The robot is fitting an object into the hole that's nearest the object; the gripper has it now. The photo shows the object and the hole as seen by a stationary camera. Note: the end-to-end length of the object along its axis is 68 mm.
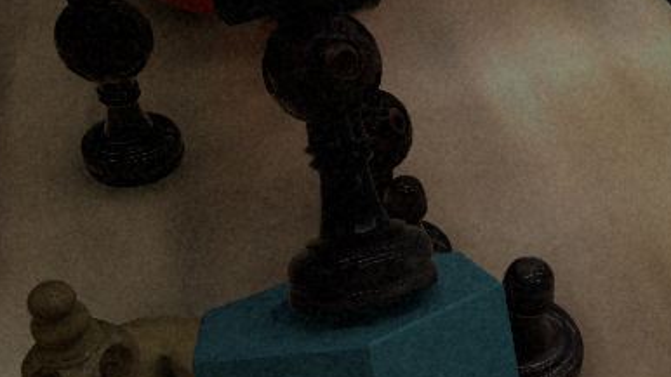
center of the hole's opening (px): [346, 297]
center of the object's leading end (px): [366, 292]
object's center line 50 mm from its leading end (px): [314, 30]
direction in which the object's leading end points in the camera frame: [0.17, 0.98, 0.10]
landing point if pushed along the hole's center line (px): [369, 306]
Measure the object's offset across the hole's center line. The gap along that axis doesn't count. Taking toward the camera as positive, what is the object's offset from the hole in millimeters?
10 mm
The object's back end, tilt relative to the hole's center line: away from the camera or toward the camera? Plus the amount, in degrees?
away, 2°
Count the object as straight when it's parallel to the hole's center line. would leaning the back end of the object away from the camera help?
no
